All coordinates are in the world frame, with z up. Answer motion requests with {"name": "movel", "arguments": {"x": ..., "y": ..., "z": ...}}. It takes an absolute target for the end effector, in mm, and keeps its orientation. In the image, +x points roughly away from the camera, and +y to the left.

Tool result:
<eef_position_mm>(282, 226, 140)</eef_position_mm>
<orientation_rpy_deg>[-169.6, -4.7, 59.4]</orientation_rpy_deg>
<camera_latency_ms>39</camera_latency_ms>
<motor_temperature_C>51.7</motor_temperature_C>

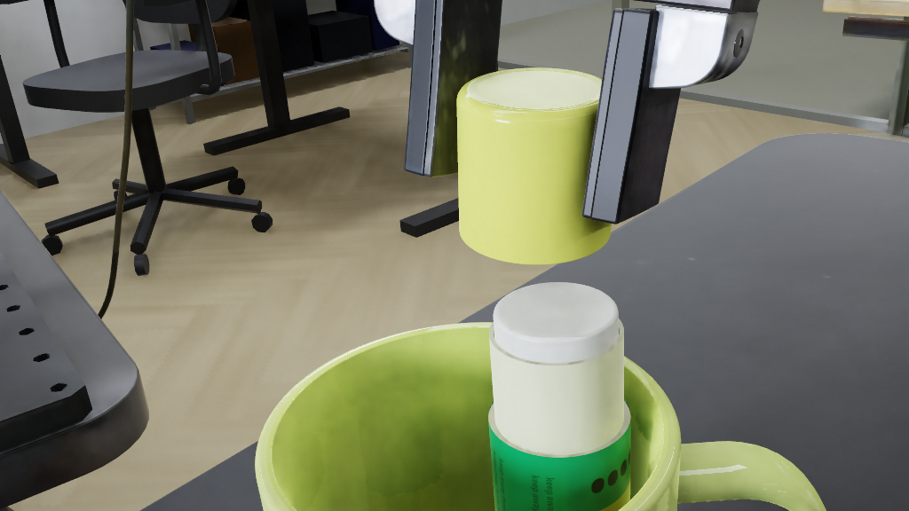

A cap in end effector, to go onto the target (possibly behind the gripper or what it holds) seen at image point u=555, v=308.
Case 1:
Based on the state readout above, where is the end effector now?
(282, 226, 140)
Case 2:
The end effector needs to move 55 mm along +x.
{"name": "movel", "arguments": {"x": 337, "y": 226, "z": 140}}
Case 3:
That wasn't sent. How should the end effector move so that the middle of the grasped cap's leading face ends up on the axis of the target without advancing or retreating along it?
{"name": "movel", "arguments": {"x": 272, "y": 223, "z": 140}}
